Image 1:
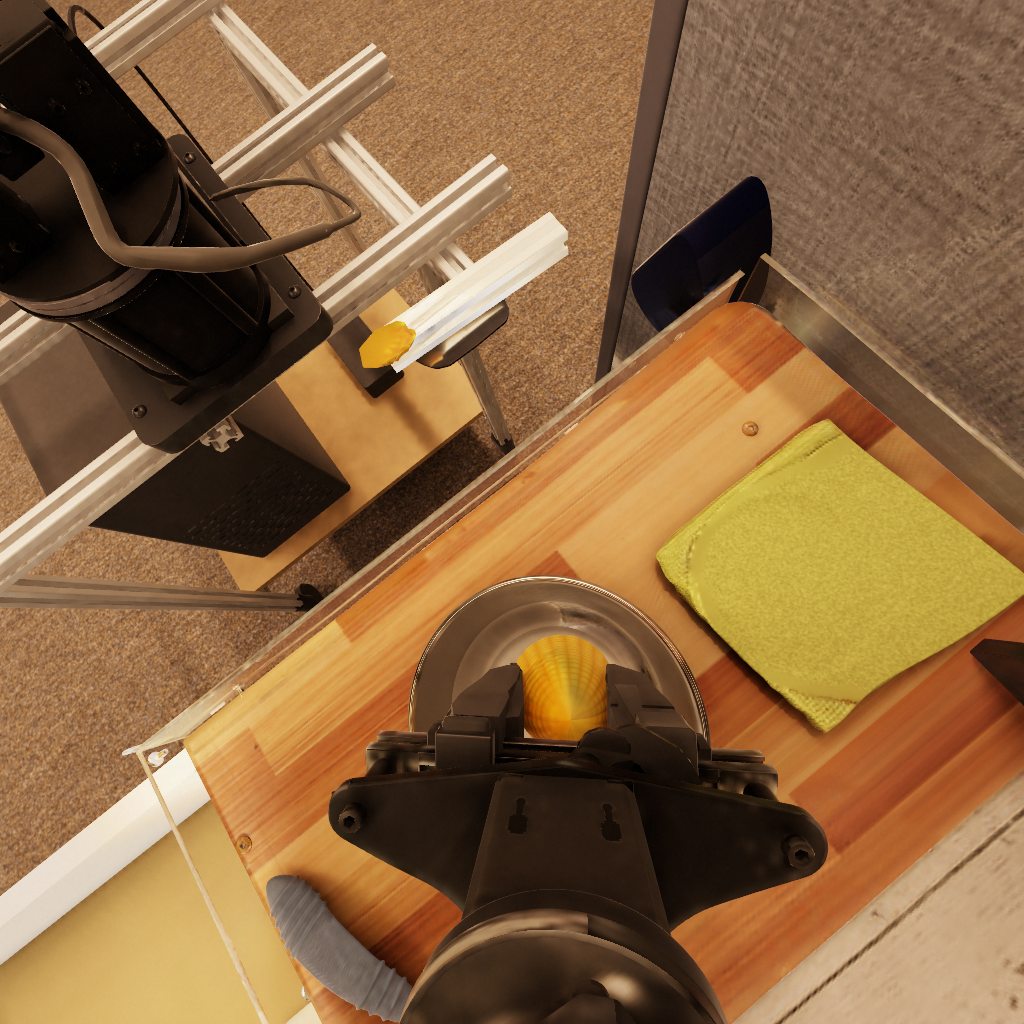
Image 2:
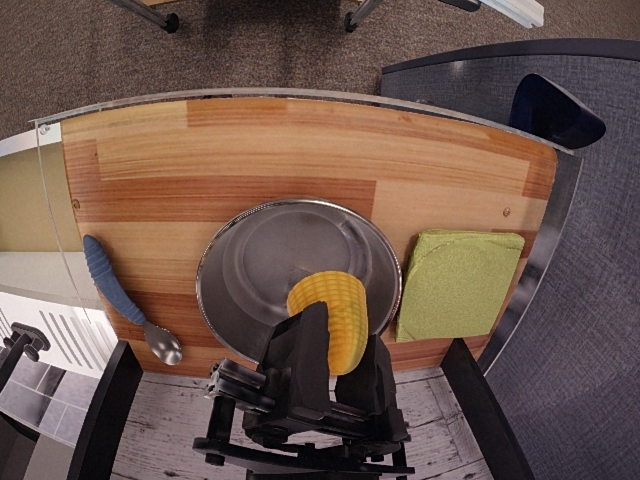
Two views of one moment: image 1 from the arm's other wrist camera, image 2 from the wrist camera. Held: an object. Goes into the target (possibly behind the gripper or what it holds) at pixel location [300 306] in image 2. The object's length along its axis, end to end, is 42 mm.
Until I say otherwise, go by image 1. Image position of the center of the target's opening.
[551, 726]

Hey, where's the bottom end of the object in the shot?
[562, 689]

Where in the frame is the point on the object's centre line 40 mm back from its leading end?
[569, 718]

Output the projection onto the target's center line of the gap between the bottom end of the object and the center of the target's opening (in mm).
7 mm

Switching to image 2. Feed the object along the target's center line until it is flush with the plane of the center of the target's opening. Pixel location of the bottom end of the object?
[325, 293]

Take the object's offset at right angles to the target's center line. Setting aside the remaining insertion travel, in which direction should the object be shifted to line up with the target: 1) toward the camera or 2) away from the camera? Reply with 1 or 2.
2

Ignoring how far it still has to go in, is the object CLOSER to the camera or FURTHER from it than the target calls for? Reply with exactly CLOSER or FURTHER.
CLOSER

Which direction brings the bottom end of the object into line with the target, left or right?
Left

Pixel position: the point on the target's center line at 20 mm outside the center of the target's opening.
[302, 332]

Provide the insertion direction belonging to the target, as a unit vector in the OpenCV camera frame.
[-0.11, -0.45, 0.89]

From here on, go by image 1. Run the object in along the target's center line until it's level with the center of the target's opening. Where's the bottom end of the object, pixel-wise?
[563, 687]

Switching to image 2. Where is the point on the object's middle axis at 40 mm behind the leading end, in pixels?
[341, 368]

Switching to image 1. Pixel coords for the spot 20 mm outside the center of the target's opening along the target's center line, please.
[548, 739]

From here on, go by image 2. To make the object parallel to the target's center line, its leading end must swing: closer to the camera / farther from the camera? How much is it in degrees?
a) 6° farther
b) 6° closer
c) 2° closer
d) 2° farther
a

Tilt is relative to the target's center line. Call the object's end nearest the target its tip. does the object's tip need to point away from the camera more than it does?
yes

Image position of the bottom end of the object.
[326, 302]

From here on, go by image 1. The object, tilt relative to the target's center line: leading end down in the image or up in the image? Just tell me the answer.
Up
